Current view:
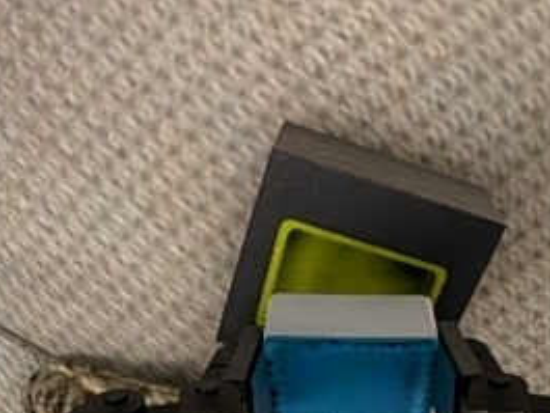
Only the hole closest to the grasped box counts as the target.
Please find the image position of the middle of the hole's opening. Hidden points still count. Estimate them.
x=348, y=299

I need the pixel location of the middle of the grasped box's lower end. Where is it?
x=350, y=337

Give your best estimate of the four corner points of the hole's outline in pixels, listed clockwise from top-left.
x=290, y=226, x=442, y=273, x=399, y=362, x=259, y=322

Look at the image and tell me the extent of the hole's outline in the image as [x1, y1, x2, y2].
[259, 226, 442, 362]

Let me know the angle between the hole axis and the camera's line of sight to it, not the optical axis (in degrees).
31

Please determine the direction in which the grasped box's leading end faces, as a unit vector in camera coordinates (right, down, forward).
[-0.01, -0.49, 0.87]

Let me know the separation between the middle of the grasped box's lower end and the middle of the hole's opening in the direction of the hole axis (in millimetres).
15

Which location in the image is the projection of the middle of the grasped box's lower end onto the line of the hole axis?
x=349, y=327

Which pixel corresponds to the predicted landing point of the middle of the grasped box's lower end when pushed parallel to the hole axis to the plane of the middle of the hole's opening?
x=349, y=309

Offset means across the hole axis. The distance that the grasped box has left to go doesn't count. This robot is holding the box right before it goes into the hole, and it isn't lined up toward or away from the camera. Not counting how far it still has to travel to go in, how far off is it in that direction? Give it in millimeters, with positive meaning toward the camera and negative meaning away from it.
-3 mm

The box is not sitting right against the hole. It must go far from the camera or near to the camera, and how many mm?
Near to the camera, by 3 mm.

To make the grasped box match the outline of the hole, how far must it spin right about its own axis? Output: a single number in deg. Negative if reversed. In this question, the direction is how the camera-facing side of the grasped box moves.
17

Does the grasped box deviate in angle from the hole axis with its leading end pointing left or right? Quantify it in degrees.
1 deg left

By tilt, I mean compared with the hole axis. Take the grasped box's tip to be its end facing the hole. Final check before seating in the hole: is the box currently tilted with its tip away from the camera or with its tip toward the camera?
It is tilted with its tip 7° toward the camera.

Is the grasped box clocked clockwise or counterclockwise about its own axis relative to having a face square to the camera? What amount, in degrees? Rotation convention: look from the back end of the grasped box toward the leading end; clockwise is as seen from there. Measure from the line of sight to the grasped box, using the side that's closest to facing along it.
4 deg clockwise

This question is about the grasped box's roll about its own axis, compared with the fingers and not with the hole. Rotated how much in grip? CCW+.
-2°
